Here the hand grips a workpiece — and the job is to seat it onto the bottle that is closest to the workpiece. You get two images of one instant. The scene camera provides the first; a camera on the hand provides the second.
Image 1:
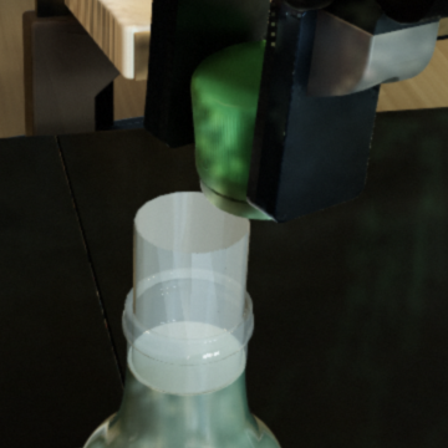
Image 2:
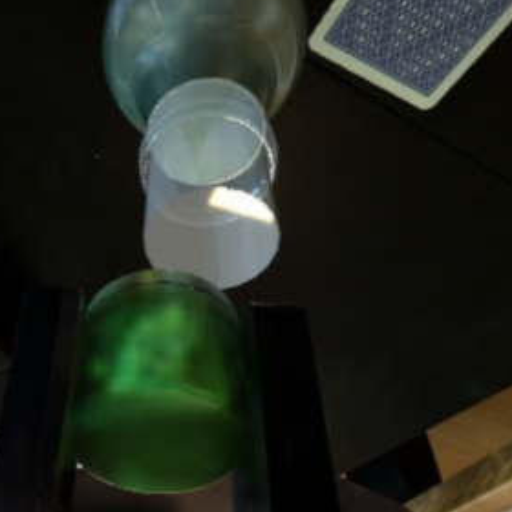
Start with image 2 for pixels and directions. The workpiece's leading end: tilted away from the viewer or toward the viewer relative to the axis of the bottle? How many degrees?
Away, 7.8 deg
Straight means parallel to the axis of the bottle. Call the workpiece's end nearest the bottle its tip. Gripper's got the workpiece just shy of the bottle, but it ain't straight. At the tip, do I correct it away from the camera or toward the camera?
Toward
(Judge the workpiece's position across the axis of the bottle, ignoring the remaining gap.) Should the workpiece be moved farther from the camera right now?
No
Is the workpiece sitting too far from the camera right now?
Yes
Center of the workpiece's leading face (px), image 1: (269, 178)
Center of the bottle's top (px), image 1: (192, 220)
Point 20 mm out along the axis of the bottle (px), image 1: (195, 124)
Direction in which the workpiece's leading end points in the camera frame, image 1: [-0.01, 0.82, 0.57]
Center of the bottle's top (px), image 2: (211, 244)
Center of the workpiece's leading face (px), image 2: (160, 330)
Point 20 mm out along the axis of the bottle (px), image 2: (216, 344)
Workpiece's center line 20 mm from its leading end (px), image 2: (158, 430)
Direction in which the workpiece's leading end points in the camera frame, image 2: [0.05, -0.66, 0.75]
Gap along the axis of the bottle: 8.2 mm
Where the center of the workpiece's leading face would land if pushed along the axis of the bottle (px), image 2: (162, 294)
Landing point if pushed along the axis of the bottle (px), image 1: (266, 216)
